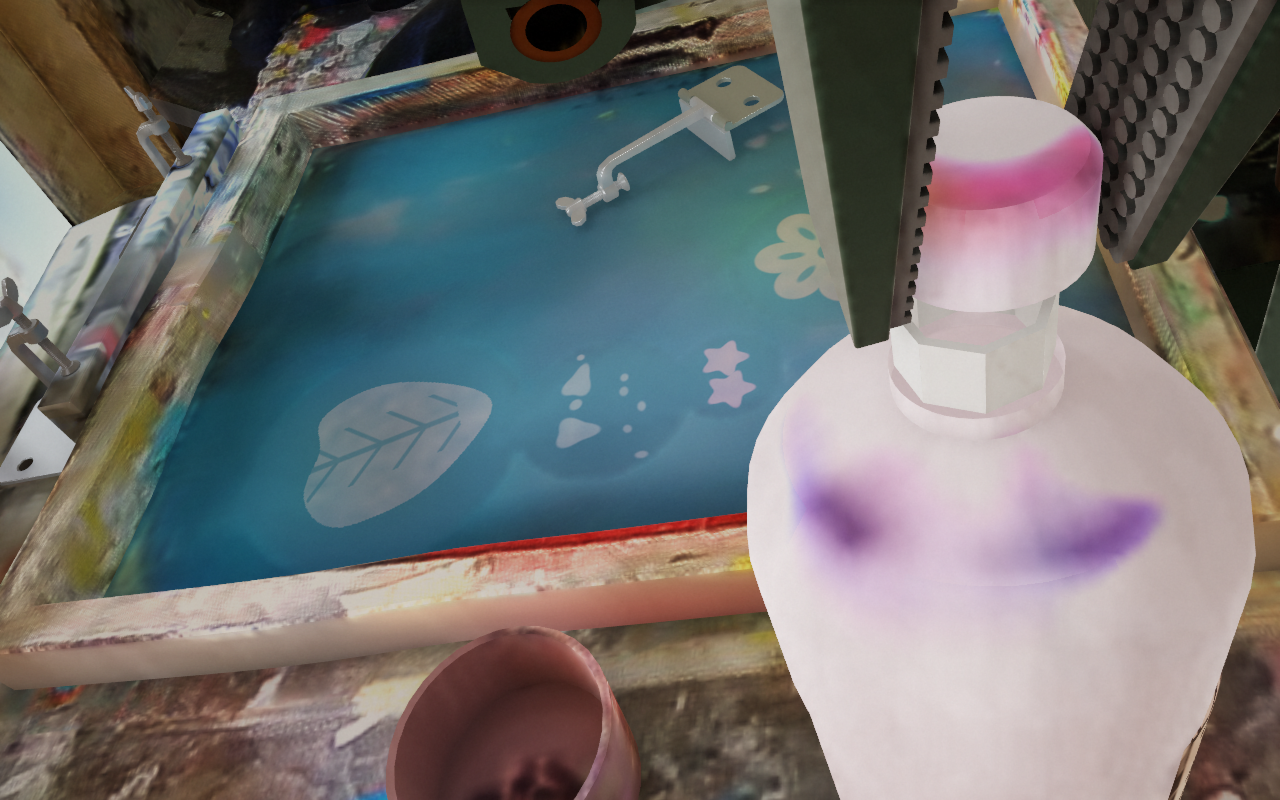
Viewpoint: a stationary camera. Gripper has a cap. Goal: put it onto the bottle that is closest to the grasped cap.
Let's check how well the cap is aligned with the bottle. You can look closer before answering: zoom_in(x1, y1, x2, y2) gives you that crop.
zoom_in(780, 90, 1170, 480)
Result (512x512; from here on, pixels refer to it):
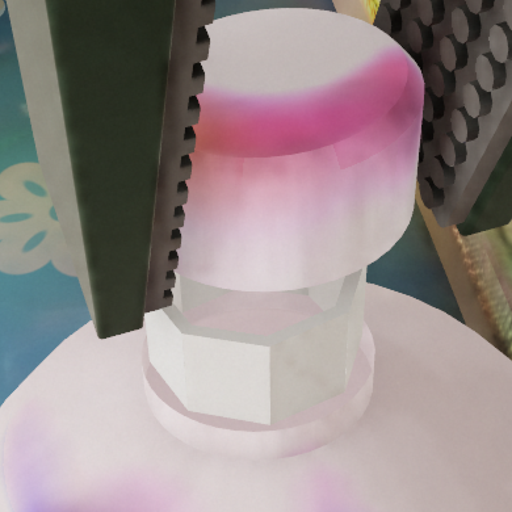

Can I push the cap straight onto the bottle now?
Not yet. Move the cap 1.7 mm left and 5.8 mm toward the camera. Then slide it straight on.
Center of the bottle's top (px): (252, 268)
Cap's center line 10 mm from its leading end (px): (267, 126)
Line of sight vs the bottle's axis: 46.3 deg
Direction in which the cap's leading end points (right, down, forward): [0.26, 0.65, 0.72]
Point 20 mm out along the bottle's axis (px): (248, 113)
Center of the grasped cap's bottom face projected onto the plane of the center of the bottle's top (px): (268, 230)
